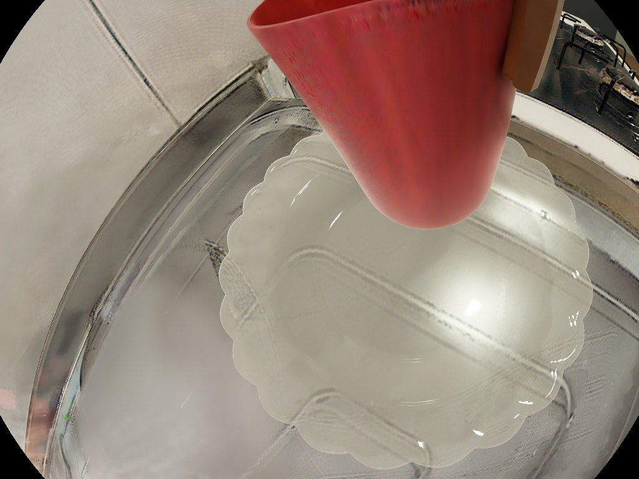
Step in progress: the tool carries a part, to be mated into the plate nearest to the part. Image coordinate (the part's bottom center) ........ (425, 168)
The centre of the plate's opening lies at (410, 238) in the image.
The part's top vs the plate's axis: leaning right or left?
left

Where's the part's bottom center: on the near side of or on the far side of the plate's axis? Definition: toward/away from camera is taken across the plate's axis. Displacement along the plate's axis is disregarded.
far side

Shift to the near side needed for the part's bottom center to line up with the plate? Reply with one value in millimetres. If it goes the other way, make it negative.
40.6

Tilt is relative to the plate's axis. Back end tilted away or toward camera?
toward

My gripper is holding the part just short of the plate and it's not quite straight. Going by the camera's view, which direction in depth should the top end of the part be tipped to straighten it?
Away from the camera

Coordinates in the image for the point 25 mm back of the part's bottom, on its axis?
(421, 139)

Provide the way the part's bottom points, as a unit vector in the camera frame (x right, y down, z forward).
[0.42, 0.32, 0.85]

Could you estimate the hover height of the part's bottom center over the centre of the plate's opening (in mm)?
7.4

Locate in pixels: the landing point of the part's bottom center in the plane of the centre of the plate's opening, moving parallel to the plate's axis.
(425, 177)
